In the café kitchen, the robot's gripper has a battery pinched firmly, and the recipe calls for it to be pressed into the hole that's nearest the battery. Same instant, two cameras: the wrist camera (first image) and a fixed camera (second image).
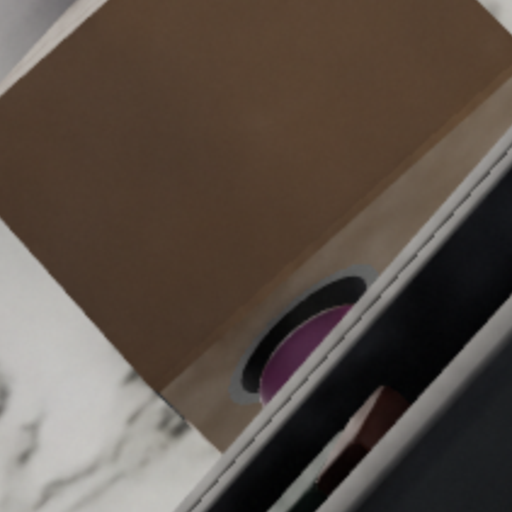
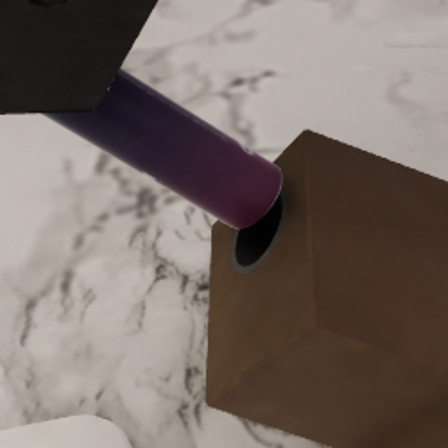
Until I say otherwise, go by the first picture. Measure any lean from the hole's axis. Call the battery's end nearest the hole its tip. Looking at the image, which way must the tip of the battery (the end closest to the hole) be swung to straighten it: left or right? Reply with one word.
left
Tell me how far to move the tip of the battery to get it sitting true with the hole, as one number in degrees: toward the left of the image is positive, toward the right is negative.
2.1°
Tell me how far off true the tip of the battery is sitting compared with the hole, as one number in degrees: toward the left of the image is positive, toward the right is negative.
-2.1°
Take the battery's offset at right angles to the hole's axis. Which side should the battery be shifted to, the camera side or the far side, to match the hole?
The far side, 4.8 mm.
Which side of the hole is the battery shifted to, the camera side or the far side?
The camera side, 4.8 mm.
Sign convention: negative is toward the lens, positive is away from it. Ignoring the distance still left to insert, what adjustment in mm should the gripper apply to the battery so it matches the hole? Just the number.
4.8
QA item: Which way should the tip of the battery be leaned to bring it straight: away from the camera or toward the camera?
The tip should be leaned 11.4° toward the camera.
